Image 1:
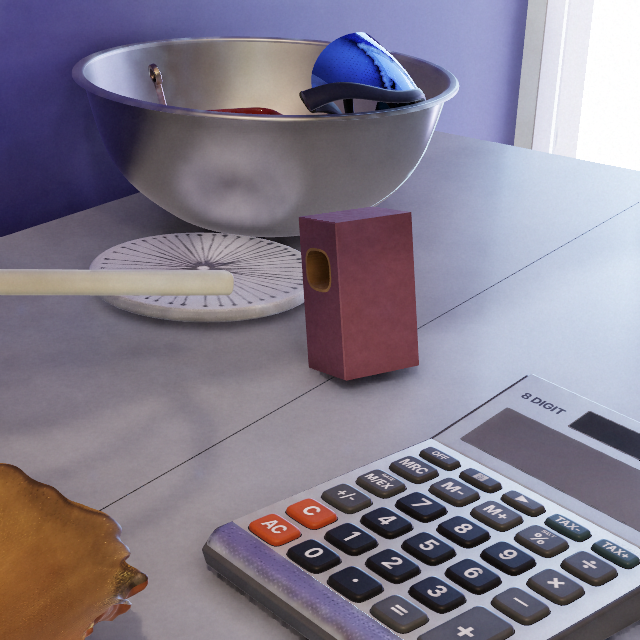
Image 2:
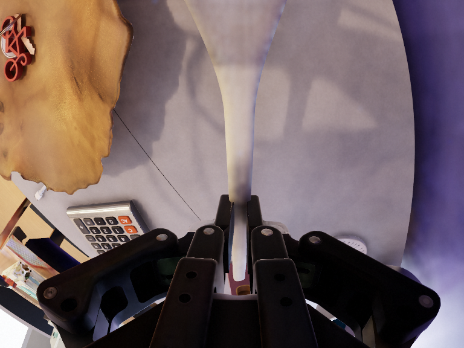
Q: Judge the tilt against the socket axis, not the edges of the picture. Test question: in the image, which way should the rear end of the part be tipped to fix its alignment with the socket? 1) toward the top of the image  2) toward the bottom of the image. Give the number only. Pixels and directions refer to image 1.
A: 2
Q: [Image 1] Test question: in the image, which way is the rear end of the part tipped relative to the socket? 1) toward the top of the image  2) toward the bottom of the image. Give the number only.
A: 1
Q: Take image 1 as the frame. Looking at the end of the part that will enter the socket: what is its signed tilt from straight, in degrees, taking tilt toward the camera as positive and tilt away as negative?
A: -2°
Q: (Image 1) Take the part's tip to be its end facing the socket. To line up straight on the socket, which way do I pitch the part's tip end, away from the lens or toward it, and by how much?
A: Toward the lens, 2°
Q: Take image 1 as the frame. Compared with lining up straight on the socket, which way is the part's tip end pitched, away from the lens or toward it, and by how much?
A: Away from the lens, 2°
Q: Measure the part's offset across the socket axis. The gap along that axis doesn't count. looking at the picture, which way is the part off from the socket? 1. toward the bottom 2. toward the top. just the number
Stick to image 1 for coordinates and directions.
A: 2
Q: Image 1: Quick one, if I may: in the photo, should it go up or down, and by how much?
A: Down, 1 mm
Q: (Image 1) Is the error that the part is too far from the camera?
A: No
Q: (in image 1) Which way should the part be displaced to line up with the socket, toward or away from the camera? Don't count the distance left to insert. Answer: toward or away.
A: away
